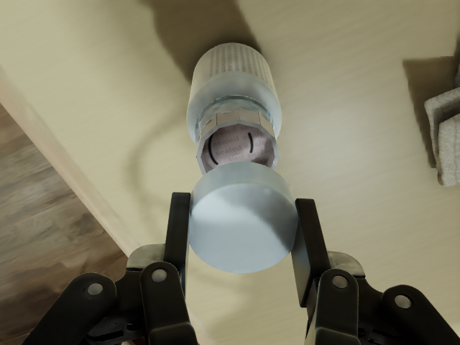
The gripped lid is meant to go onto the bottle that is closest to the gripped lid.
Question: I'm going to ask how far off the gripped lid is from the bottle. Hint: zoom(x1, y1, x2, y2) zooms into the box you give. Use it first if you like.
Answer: zoom(130, 90, 320, 280)
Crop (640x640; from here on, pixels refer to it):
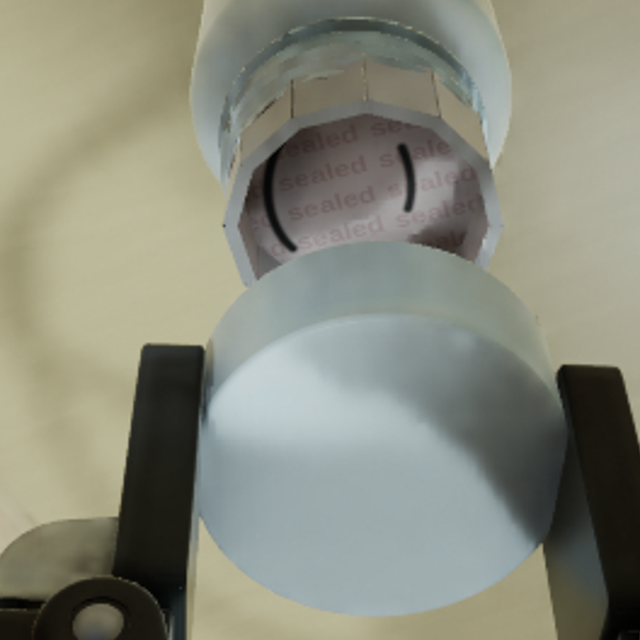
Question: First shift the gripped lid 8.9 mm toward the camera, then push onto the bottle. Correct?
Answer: Not yet. Swing the gripped lid's tail end 3° away from the camera, pivoting on its leading end. Then make that move, and push it straight on.
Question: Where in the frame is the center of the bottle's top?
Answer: [364, 226]
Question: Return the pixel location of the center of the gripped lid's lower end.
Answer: [375, 394]
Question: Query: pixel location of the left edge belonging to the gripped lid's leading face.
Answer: [199, 405]
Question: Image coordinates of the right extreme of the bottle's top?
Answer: [504, 216]
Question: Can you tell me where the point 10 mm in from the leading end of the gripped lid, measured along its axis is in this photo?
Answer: [379, 442]
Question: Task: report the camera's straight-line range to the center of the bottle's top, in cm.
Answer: 19.4 cm
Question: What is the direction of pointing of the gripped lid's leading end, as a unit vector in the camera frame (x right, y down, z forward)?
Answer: [-0.02, -0.50, 0.86]
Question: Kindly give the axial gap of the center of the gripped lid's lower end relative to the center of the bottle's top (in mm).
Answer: 26.0 mm
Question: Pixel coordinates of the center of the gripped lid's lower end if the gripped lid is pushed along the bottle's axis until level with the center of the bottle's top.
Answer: [367, 279]
